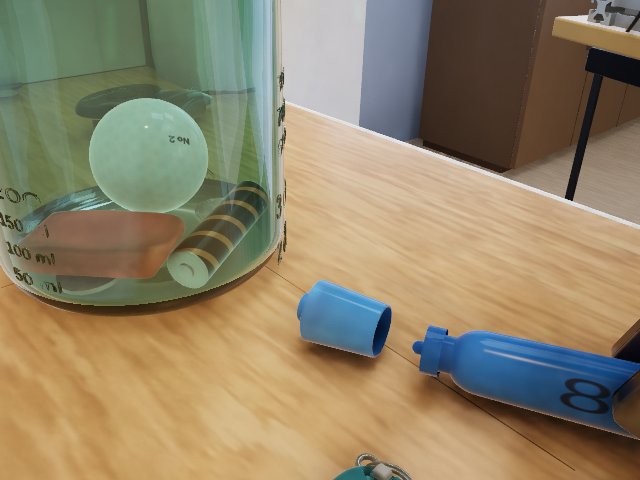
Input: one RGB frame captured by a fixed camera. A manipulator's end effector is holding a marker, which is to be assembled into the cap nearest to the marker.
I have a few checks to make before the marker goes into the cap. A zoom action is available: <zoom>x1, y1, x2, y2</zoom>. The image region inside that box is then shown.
<zoom>300, 180, 590, 470</zoom>
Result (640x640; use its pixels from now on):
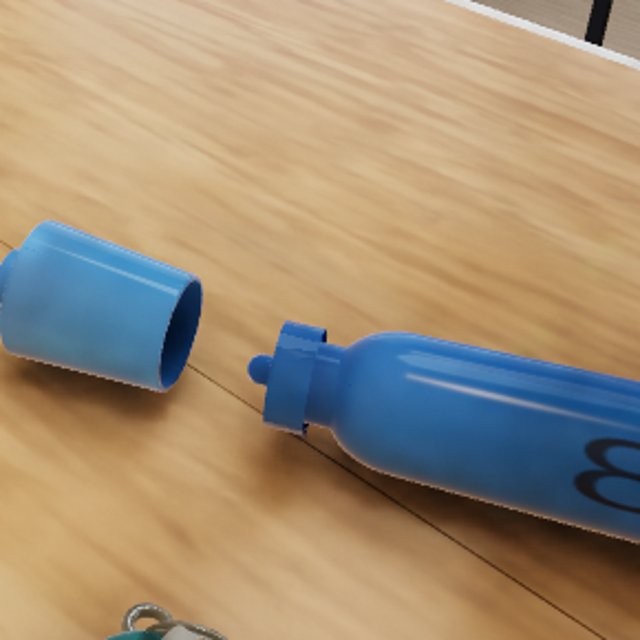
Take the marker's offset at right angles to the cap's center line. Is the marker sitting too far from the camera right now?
No
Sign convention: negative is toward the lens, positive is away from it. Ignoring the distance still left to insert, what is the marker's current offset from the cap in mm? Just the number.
-1.7
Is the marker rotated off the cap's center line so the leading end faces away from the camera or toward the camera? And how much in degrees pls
Toward, 4 deg
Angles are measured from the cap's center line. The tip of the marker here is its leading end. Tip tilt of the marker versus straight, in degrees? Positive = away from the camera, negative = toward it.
-4°
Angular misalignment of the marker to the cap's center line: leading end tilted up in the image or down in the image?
Down
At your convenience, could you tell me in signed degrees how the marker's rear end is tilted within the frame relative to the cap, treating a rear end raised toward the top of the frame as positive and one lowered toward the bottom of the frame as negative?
+4°
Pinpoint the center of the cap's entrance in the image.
(181, 333)
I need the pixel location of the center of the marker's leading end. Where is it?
(247, 365)
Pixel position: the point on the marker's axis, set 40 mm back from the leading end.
(595, 450)
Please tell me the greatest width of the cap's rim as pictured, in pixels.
112 px
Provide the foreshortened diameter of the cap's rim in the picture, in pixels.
29 px
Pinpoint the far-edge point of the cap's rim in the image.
(194, 338)
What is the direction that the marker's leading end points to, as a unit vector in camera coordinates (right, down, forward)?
[-0.93, -0.18, 0.31]
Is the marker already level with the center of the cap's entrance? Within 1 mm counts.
No
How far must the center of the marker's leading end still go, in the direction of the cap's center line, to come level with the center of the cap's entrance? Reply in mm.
9.5 mm
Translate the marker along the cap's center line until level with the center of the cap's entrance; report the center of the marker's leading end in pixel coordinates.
(175, 342)
